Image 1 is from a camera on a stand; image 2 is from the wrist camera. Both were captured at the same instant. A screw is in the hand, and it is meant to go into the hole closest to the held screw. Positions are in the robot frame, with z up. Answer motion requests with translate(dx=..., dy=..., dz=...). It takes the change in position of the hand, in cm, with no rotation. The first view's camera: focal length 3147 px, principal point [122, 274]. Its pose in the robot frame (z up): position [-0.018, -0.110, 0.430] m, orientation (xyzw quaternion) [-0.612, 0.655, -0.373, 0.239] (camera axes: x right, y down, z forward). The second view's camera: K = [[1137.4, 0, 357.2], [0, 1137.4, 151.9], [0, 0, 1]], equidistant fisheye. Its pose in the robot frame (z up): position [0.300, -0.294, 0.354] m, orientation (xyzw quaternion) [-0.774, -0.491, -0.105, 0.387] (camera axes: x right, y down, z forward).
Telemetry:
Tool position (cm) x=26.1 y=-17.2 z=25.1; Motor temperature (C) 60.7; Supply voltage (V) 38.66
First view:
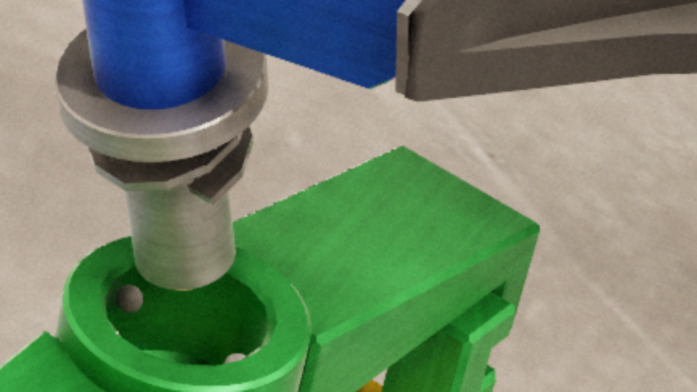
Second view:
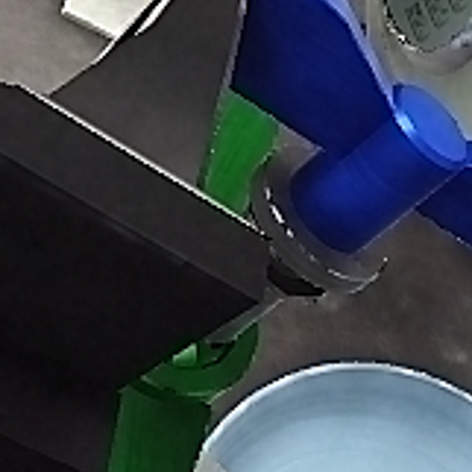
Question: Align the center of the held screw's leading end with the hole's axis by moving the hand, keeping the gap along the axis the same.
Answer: translate(dx=-0.3, dy=0.0, dz=0.0)
